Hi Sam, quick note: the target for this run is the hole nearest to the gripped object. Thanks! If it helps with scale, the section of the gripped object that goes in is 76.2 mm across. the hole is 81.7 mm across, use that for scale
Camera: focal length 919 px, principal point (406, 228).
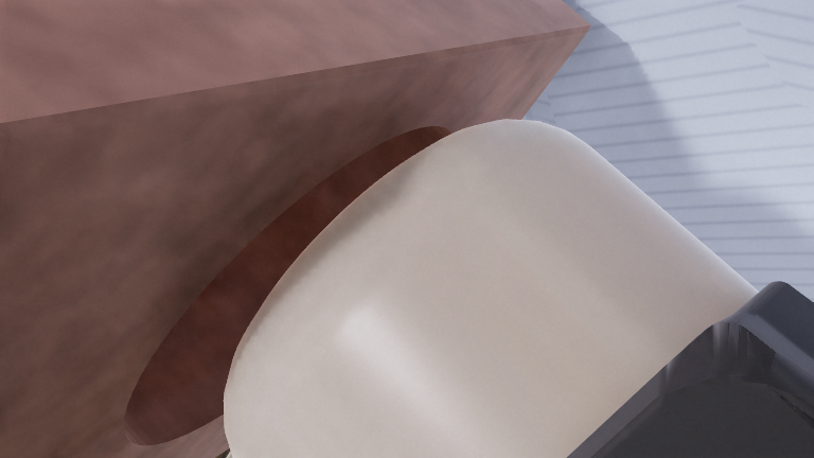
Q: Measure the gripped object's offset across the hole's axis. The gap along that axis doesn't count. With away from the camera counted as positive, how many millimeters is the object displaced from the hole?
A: -21.1 mm

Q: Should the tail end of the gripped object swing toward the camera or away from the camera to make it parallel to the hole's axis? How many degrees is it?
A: 0.9° away

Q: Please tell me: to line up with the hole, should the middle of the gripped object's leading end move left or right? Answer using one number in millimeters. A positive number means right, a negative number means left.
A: -12.1

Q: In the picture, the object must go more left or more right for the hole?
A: More left
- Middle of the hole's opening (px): (304, 290)
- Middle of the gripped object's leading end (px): (363, 253)
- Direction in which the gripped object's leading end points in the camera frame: [-0.69, -0.68, 0.25]
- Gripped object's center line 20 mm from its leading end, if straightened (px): (447, 337)
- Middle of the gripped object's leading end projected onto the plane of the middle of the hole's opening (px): (330, 220)
